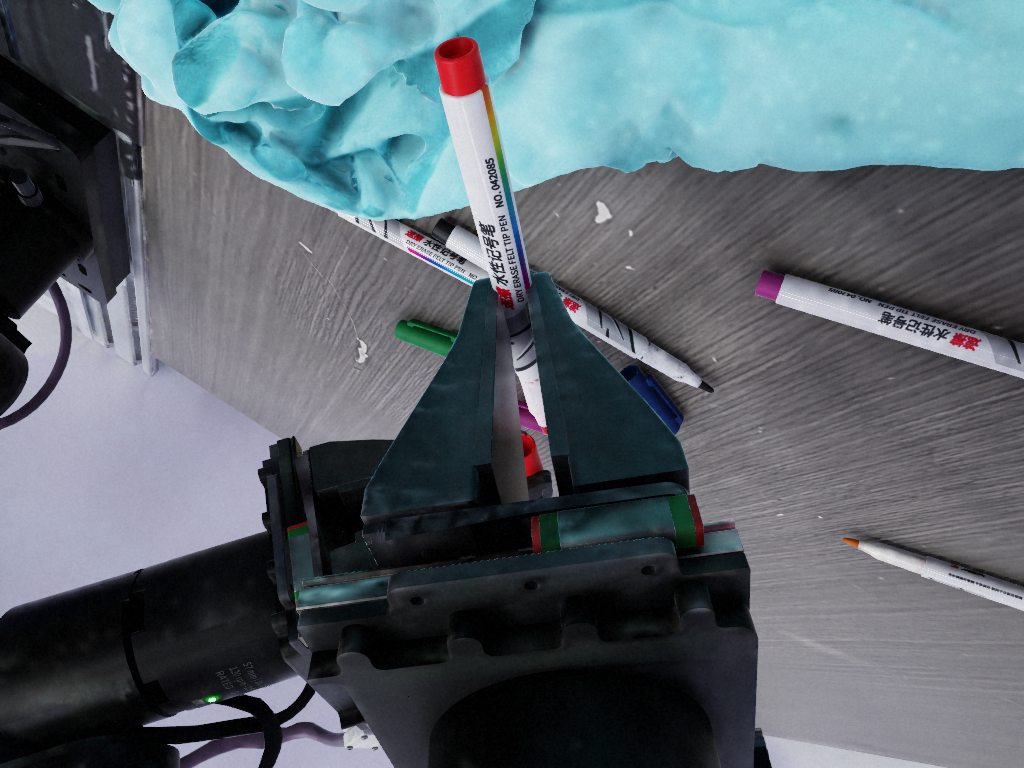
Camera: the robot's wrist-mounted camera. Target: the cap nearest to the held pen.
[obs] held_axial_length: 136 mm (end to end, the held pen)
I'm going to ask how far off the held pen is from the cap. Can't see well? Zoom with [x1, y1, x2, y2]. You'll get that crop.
[460, 350, 610, 500]
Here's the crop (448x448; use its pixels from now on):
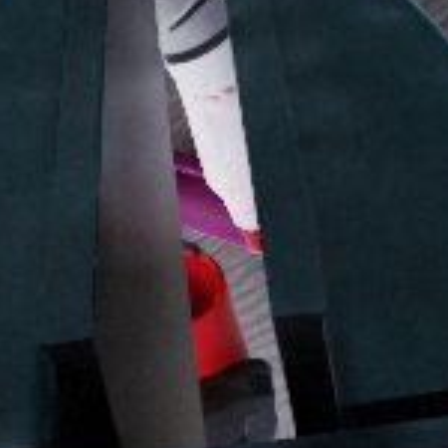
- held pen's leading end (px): (261, 249)
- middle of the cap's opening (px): (178, 287)
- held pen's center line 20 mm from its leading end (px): (236, 145)
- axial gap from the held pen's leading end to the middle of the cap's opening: 6 mm
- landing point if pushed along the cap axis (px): (268, 278)
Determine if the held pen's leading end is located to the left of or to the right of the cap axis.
right
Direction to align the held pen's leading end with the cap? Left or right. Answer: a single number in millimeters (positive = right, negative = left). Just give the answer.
-10
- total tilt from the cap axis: 0°
